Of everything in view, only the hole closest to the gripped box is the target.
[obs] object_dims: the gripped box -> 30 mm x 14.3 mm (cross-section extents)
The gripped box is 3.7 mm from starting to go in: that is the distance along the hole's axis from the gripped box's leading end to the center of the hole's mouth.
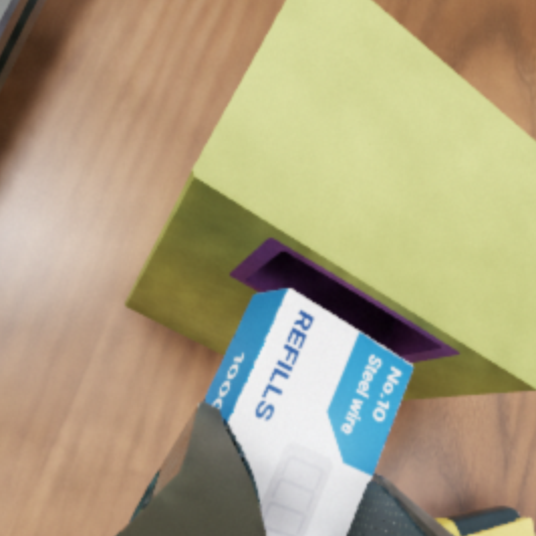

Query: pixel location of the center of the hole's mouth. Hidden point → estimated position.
(341, 312)
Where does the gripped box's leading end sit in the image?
(335, 329)
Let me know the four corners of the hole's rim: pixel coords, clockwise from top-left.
(244, 280), (283, 249), (444, 347), (384, 359)
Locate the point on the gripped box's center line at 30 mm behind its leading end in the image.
(269, 485)
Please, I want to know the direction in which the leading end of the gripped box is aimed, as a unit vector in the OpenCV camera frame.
[0.39, -0.89, 0.22]
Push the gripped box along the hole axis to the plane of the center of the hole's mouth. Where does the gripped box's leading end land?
(342, 312)
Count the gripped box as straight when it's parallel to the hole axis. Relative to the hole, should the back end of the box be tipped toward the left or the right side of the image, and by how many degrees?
Toward the right side, 2 degrees
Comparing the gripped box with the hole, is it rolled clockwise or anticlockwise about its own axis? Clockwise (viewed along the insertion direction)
clockwise
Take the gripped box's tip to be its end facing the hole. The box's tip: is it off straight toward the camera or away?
Toward, by 6°.
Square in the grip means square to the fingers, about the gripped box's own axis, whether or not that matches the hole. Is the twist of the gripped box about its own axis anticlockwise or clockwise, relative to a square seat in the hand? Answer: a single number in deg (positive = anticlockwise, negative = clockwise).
-9
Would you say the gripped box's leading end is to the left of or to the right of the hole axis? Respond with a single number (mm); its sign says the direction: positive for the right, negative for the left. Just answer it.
0.1
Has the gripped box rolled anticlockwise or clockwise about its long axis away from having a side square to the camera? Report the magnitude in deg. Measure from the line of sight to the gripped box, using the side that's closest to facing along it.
clockwise, 31°
